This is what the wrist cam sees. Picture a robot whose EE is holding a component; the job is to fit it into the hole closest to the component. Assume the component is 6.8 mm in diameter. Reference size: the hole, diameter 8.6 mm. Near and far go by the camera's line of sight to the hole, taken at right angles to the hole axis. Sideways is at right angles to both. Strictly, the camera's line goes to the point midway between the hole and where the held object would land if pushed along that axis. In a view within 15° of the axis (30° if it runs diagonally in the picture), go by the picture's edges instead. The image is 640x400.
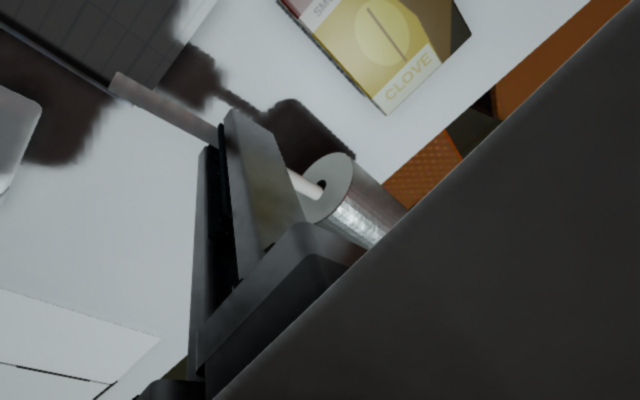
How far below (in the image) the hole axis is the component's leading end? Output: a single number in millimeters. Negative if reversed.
2.8
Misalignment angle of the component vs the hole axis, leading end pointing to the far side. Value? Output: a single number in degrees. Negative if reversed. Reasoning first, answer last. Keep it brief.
Leading end at [318, 193]
50 mm back along its center line: [220, 140]
If it were straight, that would be at [229, 128]
The difference has a component of 0.6 px to the far side
At about 0.76 px/mm, that's 0.6 / 0.76 = 0.8 mm
Its tail end leans asin(0.8 / 50) = 1° that way, so its leading end points to the near side
Final answer: -1
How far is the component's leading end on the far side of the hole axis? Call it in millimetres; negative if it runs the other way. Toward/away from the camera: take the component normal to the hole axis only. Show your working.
Leading end at [318, 193], hole at [319, 187]
Gap along the axis ≈ 5.0 mm
Pushed straight in, it lands at [325, 199]
Its miss has a component of 11.6 px to the near side
Scale that way ≈ 1.17 px/mm
Offset = 11.6 / 1.17 = 9.9 mm
Final answer: -9.9
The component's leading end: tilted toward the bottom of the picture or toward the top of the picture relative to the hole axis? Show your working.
Leading end at [318, 193]
50 mm back along its center line: [220, 140]
If it were straight, that would be at [229, 128]
The difference has a component of 15.0 px toward the bottom of the picture
At about 2.65 px/mm, that's 15.0 / 2.65 = 5.7 mm
Its tail end leans asin(5.7 / 50) = 7° that way, so its leading end points toward the top of the picture
Final answer: up
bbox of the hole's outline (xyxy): [313, 179, 326, 195]
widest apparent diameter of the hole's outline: 18 px
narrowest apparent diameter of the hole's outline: 10 px
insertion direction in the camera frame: [0.66, 0.48, 0.57]
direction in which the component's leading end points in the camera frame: [0.73, 0.39, 0.55]
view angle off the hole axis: 57°
